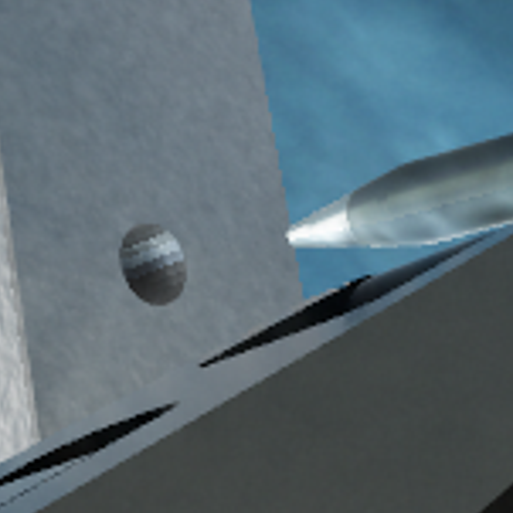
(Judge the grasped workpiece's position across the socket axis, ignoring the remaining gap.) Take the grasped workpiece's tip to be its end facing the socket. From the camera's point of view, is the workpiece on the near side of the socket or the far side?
The far side.

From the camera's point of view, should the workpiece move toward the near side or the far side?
Toward the near side.

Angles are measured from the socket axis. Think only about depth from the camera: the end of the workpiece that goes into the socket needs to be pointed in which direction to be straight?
Toward the camera

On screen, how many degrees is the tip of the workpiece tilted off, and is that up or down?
4°, up

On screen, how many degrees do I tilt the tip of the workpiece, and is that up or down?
4°, down

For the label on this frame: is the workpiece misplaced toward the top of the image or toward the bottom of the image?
Bottom

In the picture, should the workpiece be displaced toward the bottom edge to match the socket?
No
